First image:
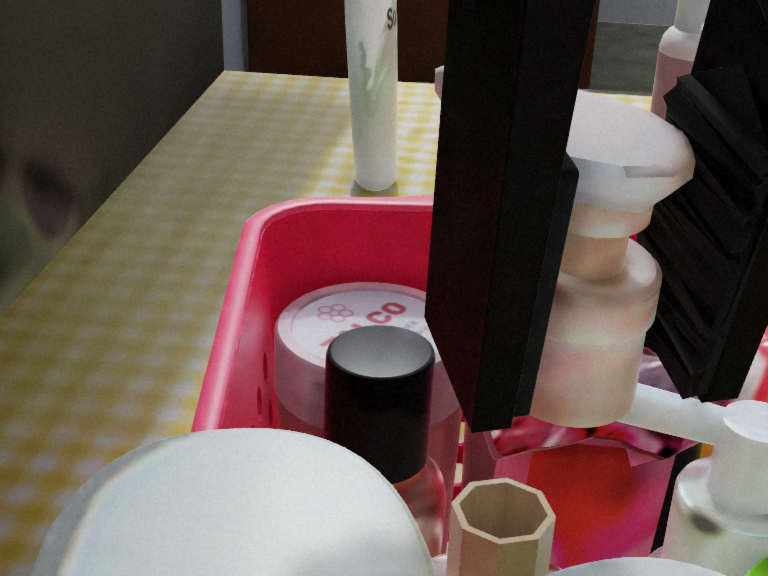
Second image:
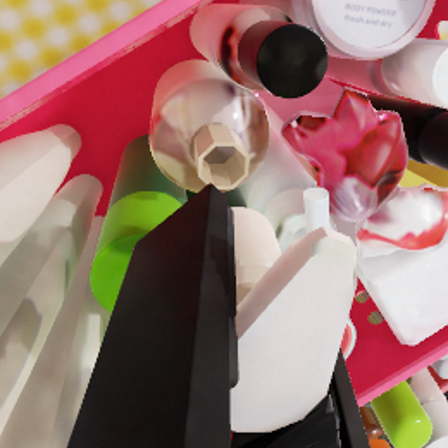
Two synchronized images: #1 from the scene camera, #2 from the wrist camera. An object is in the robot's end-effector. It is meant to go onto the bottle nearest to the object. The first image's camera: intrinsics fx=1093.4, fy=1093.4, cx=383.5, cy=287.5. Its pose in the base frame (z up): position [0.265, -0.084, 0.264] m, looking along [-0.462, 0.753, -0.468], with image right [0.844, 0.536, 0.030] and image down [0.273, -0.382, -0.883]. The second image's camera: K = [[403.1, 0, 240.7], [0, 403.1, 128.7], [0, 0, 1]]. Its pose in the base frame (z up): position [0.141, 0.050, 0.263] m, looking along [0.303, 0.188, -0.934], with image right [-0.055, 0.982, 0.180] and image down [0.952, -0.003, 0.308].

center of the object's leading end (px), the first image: [566, 383]
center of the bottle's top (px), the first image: [502, 508]
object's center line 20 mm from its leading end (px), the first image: [585, 287]
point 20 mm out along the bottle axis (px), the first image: [511, 423]
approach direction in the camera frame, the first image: [-0.03, 0.88, 0.47]
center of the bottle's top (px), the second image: [224, 166]
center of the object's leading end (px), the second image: [235, 241]
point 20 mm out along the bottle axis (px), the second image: [233, 190]
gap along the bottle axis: 33.1 mm
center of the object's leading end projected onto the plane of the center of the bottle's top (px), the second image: [220, 190]
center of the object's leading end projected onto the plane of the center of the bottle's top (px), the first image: [547, 531]

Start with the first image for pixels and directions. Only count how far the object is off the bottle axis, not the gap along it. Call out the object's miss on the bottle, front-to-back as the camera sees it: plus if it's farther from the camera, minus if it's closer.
-4.7 mm

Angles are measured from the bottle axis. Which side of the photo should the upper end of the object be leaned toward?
The left.

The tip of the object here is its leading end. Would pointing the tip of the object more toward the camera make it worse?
No

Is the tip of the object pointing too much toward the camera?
No

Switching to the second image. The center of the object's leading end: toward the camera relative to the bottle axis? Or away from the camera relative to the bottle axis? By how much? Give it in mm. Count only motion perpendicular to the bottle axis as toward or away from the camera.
away, 9.2 mm

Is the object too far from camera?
Yes

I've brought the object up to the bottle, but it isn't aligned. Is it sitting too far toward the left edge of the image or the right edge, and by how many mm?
The left edge, 4.2 mm
